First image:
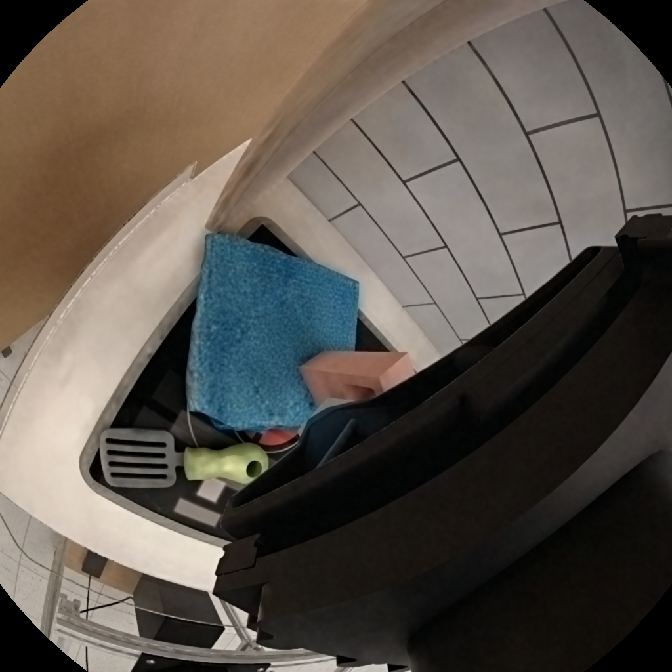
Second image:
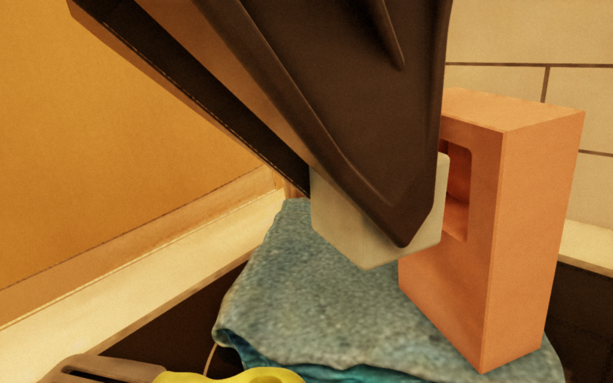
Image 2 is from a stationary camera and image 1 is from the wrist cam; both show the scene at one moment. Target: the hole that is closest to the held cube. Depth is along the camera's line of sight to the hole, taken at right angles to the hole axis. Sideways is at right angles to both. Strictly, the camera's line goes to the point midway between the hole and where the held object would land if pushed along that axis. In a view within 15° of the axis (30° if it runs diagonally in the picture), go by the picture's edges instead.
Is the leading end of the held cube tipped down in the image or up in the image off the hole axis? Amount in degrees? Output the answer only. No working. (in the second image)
Down, 1.1°

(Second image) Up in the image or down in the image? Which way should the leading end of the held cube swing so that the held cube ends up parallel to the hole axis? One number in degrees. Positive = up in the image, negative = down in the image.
1.1

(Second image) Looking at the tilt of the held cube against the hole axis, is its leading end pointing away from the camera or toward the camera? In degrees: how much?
Away, 10.5°

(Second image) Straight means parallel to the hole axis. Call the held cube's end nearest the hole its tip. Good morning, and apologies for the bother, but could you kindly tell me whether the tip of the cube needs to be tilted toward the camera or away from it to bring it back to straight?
Toward

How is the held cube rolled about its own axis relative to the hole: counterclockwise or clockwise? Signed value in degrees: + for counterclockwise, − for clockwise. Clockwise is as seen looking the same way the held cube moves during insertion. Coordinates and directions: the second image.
0.0

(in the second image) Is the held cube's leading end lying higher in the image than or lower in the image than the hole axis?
Higher

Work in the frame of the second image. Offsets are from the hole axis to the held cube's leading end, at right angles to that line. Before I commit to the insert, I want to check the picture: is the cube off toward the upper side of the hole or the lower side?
It's off toward the upper side in the picture.
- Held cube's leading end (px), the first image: [355, 416]
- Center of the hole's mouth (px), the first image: [364, 407]
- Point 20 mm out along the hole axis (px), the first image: [334, 432]
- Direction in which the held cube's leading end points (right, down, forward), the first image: [0.58, -0.57, 0.58]
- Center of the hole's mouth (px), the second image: [434, 181]
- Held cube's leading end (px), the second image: [411, 185]
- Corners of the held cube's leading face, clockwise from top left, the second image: [384, 132], [454, 154], [442, 245], [380, 208]
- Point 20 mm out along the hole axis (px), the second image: [366, 201]
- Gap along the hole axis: 6.8 mm
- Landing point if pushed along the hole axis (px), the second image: [434, 179]
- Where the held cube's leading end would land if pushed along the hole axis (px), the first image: [365, 408]
